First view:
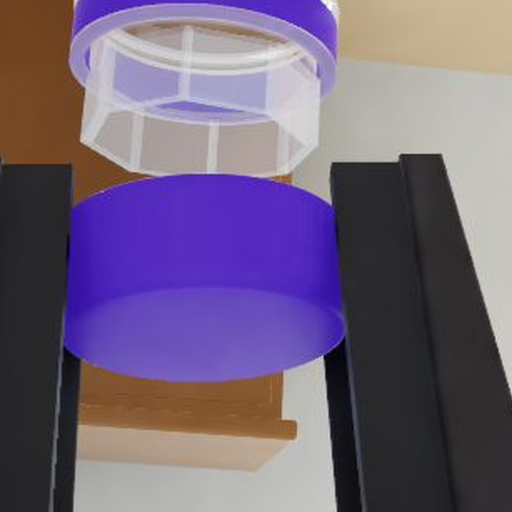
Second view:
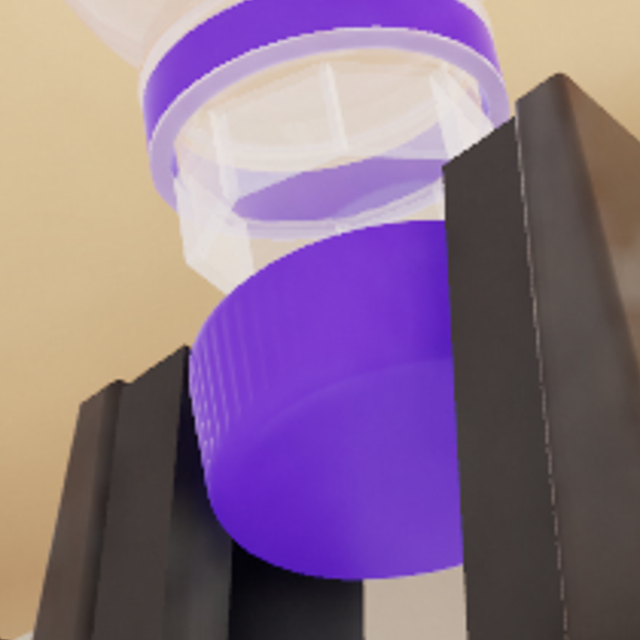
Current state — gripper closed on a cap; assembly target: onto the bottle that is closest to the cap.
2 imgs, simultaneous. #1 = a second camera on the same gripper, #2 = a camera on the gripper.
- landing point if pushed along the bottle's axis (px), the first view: [208, 147]
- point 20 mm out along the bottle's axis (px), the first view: [185, 314]
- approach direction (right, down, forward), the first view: [0.05, -0.94, 0.34]
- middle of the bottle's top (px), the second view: [350, 233]
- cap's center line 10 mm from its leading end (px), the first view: [203, 322]
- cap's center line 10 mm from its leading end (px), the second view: [412, 455]
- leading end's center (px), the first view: [202, 238]
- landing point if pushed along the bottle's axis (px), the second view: [368, 229]
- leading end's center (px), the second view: [392, 348]
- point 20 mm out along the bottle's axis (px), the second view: [393, 455]

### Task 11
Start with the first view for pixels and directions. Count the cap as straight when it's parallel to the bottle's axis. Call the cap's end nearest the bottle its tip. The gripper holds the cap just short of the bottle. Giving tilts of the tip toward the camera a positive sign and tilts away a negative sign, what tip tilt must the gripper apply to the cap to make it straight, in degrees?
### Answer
+8°

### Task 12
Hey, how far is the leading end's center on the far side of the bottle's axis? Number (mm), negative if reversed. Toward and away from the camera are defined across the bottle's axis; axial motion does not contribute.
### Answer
0.9
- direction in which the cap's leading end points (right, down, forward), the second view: [-0.18, -0.69, 0.70]
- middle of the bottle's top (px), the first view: [197, 143]
